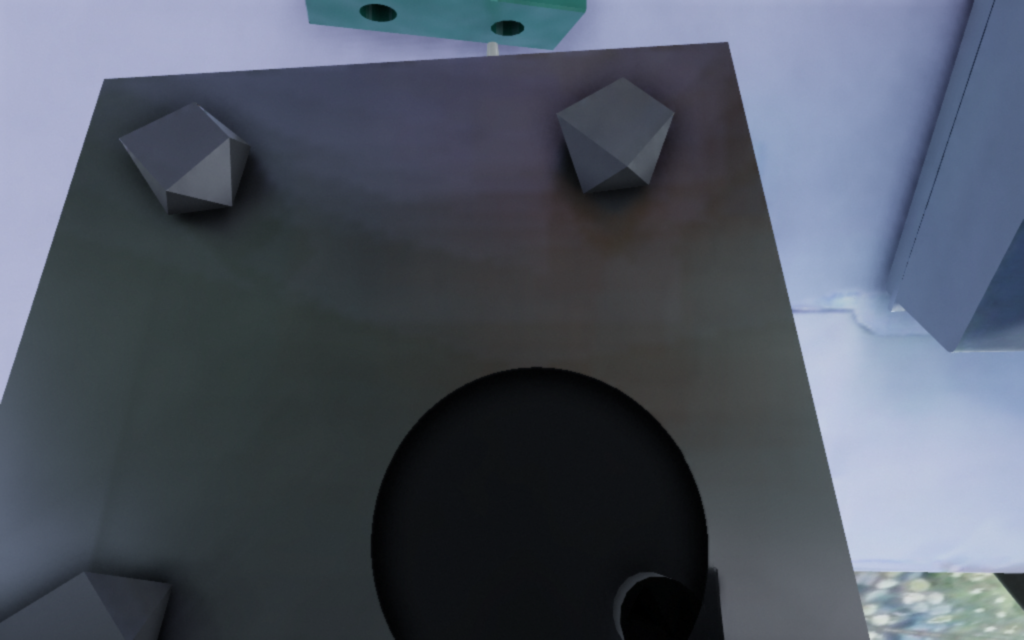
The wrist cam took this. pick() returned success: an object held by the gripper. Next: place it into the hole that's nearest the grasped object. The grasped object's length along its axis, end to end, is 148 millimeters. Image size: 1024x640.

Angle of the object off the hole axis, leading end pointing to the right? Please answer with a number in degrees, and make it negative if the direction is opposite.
-2
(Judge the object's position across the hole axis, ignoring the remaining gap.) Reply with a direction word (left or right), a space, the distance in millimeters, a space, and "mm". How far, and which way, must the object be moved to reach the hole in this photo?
right 3 mm
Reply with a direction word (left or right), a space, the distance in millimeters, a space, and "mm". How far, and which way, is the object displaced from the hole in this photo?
left 3 mm
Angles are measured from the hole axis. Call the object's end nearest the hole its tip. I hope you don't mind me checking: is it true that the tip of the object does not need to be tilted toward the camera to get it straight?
No
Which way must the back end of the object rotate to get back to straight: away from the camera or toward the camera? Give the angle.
Away from the camera, 6°
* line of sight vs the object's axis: 62°
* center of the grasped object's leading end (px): (492, 44)
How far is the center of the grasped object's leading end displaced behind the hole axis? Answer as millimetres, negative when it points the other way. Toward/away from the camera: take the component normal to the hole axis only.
0
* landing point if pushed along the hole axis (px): (492, 28)
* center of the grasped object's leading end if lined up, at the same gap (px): (507, 44)
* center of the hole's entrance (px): (507, 28)
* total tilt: 6°
